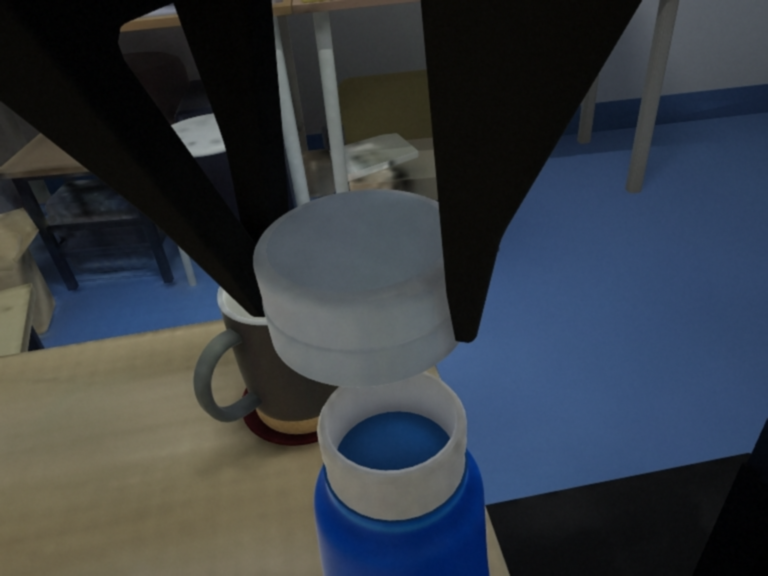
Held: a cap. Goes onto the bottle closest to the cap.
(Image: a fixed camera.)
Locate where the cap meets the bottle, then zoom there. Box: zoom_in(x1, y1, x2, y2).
zoom_in(160, 110, 560, 510)
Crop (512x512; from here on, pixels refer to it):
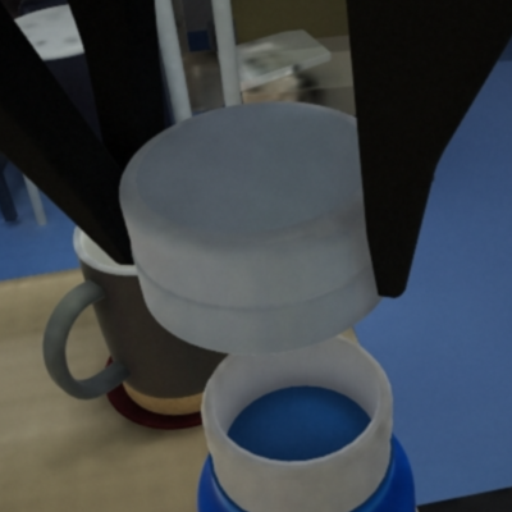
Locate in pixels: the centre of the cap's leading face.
x=268, y=265
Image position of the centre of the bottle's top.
x=295, y=392
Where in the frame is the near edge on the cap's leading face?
x=276, y=356
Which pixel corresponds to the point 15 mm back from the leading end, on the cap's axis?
x=257, y=189
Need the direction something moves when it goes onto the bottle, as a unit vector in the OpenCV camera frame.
[0.07, 0.81, 0.58]
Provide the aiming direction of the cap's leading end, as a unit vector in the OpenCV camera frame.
[0.09, 0.80, 0.60]
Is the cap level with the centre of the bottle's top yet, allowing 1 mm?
No
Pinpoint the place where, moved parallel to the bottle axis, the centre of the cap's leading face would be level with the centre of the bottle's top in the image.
x=281, y=385
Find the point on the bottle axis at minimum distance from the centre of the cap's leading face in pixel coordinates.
x=283, y=271
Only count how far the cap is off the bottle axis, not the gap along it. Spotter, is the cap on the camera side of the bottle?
No
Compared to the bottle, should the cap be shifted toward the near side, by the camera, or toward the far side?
Toward the near side, 2.1 mm.
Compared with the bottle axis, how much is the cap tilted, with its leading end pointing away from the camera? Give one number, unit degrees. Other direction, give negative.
0.7
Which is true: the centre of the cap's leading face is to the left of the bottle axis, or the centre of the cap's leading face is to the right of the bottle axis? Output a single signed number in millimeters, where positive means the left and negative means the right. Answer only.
2.4
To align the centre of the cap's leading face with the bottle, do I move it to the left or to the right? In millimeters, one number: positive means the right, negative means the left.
2.4
